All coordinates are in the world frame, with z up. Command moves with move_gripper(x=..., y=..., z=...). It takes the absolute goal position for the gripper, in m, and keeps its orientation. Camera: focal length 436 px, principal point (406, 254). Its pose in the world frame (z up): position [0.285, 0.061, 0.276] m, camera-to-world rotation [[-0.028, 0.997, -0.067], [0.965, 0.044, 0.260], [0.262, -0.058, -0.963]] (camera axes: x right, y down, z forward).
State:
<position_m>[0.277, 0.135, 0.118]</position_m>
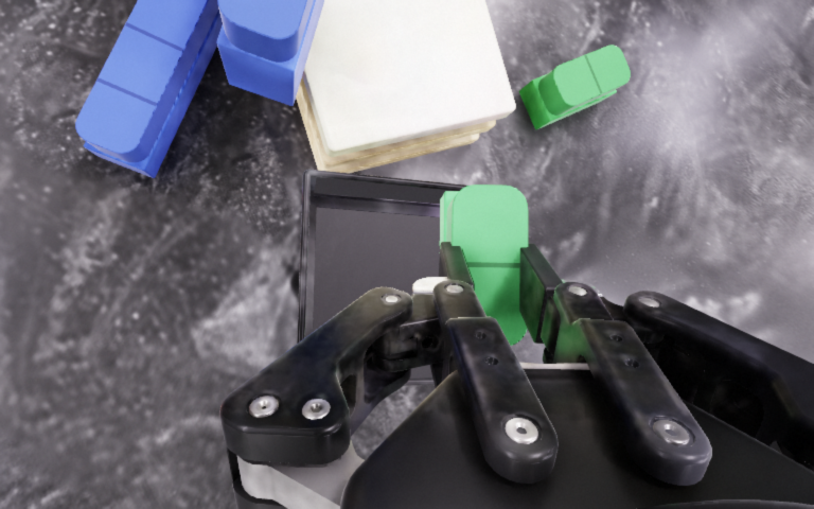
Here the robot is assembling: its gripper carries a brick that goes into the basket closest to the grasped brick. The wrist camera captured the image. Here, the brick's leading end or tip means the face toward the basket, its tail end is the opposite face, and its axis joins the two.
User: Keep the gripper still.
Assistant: move_gripper(x=0.277, y=0.135, z=0.118)

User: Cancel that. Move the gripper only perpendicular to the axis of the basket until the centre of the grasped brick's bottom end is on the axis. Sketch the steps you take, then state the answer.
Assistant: Now at [0.277, 0.135, 0.118]
Move by [0.007, -0.020, 0.000]
x: 0.277 + 0.007 = 0.284
y: 0.135 - 0.020 = 0.115
z: 0.118 + 0.000 = 0.118
=> move_gripper(x=0.284, y=0.115, z=0.118)
